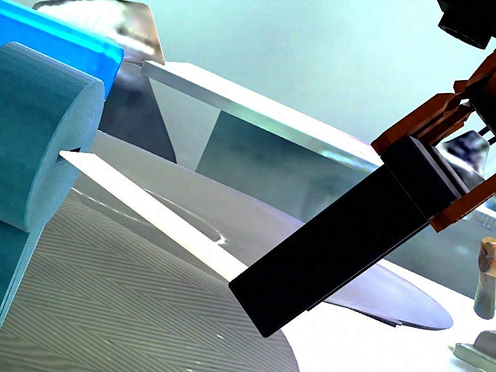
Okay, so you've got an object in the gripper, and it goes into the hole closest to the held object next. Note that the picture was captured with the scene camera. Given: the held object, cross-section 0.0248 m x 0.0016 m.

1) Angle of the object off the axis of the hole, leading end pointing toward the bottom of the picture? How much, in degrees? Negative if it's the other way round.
-11
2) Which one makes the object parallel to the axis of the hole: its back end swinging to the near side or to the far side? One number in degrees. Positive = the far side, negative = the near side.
+13
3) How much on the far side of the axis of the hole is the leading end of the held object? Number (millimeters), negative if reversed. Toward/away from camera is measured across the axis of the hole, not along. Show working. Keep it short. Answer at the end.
Leading end at (76, 153), hole at (67, 157)
Gap along the axis ≈ 3.6 mm
Pushed straight in, it lands at (68, 149)
Its miss has a component of 2.7 px to the near side
Scale that way ≈ 0.62 px/mm
Offset = 2.7 / 0.62 = 4.4 mm
Final answer: -4.4
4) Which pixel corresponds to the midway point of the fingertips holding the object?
(268, 299)
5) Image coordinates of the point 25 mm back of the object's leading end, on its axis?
(126, 190)
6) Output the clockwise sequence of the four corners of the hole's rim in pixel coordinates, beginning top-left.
(58, 153), (81, 147), (75, 160), (53, 168)
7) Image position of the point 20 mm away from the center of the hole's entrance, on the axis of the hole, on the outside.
(115, 178)
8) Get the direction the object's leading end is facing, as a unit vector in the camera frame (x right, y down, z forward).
[-0.79, -0.56, 0.26]
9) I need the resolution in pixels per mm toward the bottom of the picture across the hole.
2.6
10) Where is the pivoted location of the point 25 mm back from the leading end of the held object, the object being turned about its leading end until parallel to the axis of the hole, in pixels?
(137, 180)
